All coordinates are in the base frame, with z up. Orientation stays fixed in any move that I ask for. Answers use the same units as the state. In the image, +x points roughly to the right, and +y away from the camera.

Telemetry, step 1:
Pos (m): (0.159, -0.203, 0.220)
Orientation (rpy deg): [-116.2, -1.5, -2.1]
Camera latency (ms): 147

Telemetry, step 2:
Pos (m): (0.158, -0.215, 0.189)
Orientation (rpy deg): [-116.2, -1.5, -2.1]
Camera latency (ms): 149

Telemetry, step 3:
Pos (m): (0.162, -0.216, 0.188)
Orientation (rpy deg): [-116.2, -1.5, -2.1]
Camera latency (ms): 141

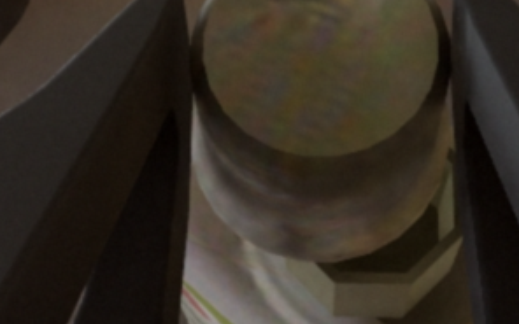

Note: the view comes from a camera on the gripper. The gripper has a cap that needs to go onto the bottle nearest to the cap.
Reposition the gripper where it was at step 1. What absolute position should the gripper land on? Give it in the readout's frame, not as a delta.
(0.159, -0.203, 0.220)
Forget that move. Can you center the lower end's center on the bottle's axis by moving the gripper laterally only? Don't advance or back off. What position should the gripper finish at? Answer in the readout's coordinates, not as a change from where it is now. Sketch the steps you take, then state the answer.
Now at (0.162, -0.216, 0.188)
Move by (0.007, -0.003, 0.000)
x: 0.162 + 0.007 = 0.169
y: -0.216 - 0.003 = -0.219
z: 0.188 + 0.000 = 0.188
Final answer: (0.169, -0.219, 0.188)
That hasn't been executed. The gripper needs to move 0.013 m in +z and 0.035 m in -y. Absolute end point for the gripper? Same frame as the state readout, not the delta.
(0.162, -0.251, 0.201)
